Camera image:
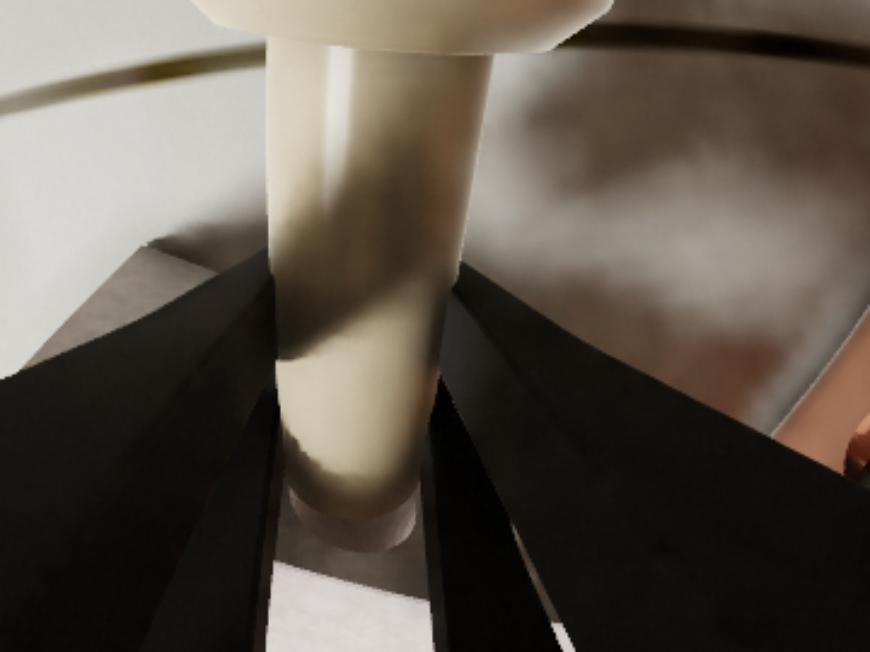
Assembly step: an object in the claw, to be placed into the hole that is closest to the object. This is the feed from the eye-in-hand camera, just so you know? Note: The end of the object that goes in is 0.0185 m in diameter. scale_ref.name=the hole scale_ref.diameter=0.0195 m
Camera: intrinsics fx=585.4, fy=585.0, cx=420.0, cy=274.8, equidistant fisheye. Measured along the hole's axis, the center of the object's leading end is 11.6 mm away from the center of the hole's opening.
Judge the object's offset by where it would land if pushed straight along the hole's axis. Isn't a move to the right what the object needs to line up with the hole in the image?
Yes
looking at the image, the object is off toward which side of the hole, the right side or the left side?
the left side
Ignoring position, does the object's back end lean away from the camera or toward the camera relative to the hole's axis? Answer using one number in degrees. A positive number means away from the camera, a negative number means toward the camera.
-4
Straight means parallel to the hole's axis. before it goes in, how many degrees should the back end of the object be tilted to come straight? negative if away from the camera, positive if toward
-4°
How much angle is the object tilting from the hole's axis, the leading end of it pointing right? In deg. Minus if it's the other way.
14
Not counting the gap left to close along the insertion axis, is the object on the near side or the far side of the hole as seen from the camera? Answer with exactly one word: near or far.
near
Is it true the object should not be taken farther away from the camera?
No
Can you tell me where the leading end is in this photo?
(352, 471)
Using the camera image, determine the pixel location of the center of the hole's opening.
(354, 497)
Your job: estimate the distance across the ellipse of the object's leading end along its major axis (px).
134
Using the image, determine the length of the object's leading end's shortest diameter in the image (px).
99
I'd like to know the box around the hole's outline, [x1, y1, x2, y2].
[289, 449, 415, 552]
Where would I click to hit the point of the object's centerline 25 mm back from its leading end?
(361, 307)
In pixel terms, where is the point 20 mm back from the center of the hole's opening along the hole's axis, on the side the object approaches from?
(397, 404)
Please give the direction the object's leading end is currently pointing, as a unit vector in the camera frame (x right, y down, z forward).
[-0.11, 0.87, 0.49]
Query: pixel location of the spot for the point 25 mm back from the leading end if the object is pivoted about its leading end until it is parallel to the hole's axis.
(420, 317)
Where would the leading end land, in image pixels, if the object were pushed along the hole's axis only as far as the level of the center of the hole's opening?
(330, 521)
